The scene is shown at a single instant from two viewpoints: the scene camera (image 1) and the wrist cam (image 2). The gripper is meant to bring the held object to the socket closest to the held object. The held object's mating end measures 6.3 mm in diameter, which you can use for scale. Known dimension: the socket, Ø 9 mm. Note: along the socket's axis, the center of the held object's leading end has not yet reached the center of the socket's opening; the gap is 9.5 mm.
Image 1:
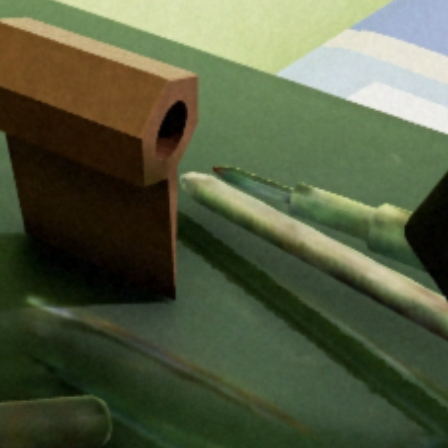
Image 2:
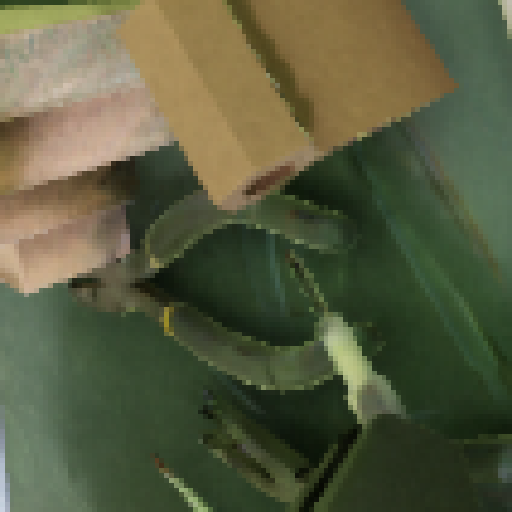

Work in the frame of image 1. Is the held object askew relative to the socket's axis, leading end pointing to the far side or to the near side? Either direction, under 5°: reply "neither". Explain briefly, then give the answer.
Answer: If it were straight, the held object would be seen about 70° from end-on
It's seen about 69° from end-on
Its rear end leans 70 - 69 = 1° to the near side, so its leading end points to the far side
=> neither
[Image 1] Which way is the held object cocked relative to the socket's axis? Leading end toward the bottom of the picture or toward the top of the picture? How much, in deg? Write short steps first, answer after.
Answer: Leading end at (213, 168)
20 mm back along its center line: (353, 218)
If it were straight, that would be at (353, 221)
The difference has a component of 2.4 px toward the top of the picture
At about 7.88 px/mm, that's 2.4 / 7.88 = 0.3 mm
Its rear end leans asin(0.3 / 20) = 1° that way, so its leading end points toward the bottom of the picture
=> down, 1°
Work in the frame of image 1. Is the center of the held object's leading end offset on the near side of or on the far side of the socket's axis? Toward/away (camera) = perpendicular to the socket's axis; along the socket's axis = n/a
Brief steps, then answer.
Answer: Image 1: leading end at (213, 168), socket at (171, 130)
Image 2: leading end at (287, 250), socket at (269, 180)
Let g be the gap along the axis, d the offset away from image 1's camera, and s the offset downward in image 1
s ≈ 3.0 mm
In image 1 it looks 7.1 mm out along the axis: 0.92 g + 0.38 d = 7.1
In image 2 it looks -3.1 mm across the axis (right is positive): 0.94 d + 0.34 s = -3.1
Solving: g = 9.5 mm, d = -4.4 mm
=> near side
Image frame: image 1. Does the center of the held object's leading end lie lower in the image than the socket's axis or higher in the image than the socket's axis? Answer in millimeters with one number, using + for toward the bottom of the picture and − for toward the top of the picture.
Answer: 3.0
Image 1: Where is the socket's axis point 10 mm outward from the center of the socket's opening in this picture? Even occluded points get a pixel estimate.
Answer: (234, 153)
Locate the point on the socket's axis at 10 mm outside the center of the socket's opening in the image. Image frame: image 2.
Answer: (304, 238)
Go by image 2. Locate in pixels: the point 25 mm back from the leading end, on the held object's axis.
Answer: (371, 398)
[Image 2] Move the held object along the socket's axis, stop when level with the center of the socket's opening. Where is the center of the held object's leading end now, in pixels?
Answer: (255, 196)
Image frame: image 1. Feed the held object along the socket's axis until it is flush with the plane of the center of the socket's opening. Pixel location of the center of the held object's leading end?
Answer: (153, 146)
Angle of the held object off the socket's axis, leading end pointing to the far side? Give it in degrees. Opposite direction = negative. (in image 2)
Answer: 0
